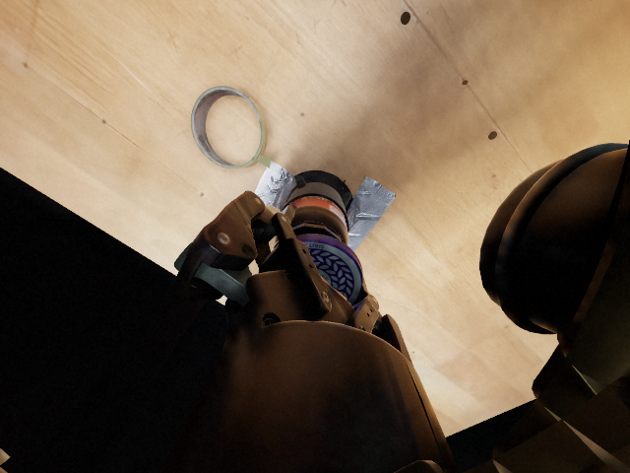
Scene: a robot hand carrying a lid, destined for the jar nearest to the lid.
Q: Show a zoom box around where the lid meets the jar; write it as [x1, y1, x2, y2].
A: [250, 180, 390, 320]
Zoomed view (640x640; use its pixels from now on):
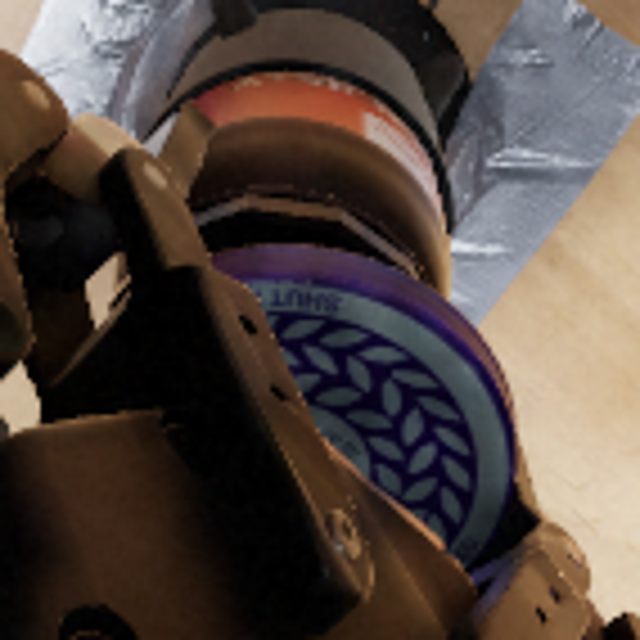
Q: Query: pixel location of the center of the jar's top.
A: [271, 367]
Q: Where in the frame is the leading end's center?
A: [293, 439]
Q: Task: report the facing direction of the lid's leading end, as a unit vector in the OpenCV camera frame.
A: [0.07, -0.45, 0.89]
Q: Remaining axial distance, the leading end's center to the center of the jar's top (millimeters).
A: 26 mm
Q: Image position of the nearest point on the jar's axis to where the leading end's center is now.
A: [261, 452]
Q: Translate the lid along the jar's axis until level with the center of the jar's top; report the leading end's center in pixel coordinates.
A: [298, 354]
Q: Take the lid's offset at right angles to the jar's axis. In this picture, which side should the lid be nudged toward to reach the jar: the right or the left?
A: It should be nudged toward the left.
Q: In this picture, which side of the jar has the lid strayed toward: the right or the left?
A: It has strayed toward the right.
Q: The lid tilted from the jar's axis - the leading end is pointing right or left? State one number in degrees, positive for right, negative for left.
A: 2
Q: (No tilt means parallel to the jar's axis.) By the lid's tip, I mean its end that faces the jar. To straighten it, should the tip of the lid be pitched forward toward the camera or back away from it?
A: The tip should be pitched back away from the camera.
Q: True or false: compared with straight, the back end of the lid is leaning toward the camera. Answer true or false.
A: false
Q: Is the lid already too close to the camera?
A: Yes
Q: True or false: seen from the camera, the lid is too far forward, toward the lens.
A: True
